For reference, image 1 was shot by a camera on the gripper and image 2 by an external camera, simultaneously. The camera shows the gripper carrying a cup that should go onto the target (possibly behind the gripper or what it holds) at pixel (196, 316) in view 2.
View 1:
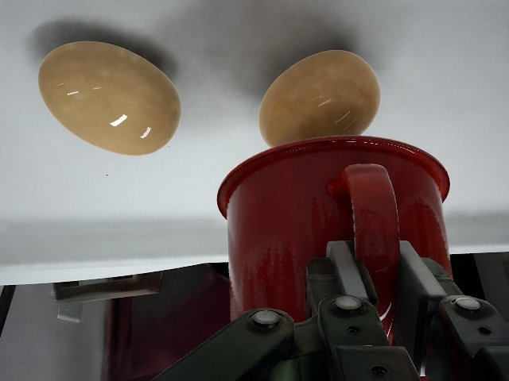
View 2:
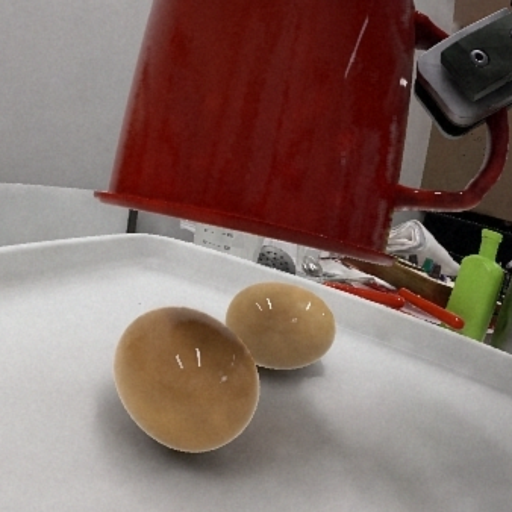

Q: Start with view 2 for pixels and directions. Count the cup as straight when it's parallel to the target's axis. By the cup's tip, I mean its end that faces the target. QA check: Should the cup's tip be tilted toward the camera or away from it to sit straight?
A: The tip should be tilted 3° away from the camera.

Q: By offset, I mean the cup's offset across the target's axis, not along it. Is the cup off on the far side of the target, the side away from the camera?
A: Yes

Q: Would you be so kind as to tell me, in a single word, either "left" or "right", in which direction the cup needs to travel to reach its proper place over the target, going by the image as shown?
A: left

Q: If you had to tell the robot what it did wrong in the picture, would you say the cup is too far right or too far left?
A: I'd say it's too far right.
